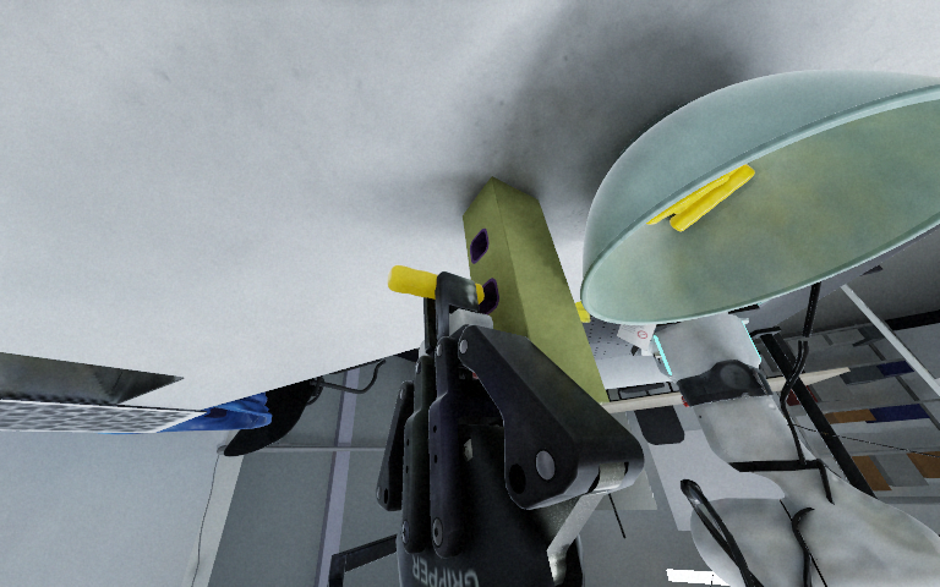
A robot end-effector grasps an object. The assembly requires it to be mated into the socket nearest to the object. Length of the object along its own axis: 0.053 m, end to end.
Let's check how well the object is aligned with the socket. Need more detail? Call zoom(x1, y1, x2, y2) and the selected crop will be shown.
zoom(390, 230, 520, 360)
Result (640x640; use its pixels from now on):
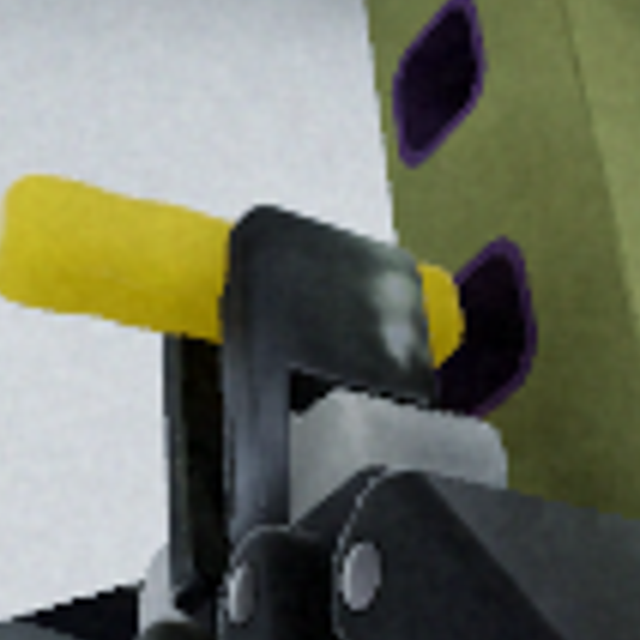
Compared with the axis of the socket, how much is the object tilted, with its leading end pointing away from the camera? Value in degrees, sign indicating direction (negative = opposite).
0.4
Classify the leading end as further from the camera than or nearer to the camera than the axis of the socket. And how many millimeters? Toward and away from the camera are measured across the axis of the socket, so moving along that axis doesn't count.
3 mm nearer
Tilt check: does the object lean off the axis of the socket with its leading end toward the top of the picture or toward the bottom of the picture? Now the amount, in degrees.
1.2 deg up
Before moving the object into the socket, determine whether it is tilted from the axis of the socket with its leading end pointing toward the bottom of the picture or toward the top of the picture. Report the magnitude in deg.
1.2 deg up
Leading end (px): (442, 328)
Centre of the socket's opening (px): (477, 335)
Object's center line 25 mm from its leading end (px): (250, 286)
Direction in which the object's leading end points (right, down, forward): [0.85, 0.19, 0.50]
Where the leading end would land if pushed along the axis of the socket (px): (490, 340)
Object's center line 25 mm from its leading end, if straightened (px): (250, 281)
